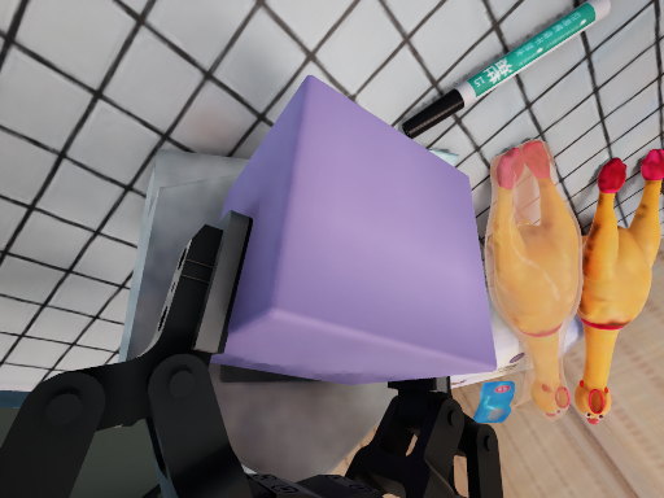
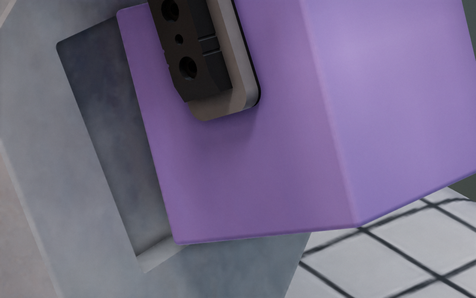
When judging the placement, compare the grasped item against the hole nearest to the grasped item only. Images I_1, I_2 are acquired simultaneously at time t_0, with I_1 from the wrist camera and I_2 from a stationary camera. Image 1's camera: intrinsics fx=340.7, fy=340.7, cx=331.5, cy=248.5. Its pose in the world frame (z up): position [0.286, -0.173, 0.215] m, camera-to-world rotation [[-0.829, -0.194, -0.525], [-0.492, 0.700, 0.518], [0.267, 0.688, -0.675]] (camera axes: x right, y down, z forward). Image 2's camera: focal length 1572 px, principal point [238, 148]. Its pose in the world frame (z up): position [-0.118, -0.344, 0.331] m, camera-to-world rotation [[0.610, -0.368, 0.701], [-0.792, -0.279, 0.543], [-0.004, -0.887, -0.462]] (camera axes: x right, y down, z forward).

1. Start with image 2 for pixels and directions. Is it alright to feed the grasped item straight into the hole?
No. Turn the grasped item 8° anticlockwise, as seen from its tail end. Move the grasped item 1 mm toward the bottom of the picture and 12 mm toward the viewer. Then slide it straight in.
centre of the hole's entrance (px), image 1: [304, 298]
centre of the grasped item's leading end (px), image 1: [288, 288]
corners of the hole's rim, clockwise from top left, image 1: [234, 211], [359, 244], [369, 380], [219, 382]
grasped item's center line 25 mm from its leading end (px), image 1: [319, 270]
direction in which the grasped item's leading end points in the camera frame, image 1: [-0.56, 0.36, 0.75]
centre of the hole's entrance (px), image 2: [179, 116]
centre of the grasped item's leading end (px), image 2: [222, 103]
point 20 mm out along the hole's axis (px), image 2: [226, 107]
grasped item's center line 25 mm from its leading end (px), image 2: [283, 92]
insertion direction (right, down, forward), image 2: [-0.72, 0.12, 0.69]
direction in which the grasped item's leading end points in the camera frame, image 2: [-0.72, 0.11, 0.68]
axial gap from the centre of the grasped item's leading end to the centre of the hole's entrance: 8 mm
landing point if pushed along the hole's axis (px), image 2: [205, 107]
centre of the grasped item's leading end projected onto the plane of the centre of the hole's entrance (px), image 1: [280, 292]

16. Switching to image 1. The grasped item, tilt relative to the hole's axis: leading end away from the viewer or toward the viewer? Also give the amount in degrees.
0°

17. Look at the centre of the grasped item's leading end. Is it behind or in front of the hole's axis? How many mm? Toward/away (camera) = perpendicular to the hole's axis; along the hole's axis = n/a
10 mm in front

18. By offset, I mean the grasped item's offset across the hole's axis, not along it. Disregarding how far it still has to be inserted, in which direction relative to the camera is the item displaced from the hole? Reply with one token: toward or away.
toward
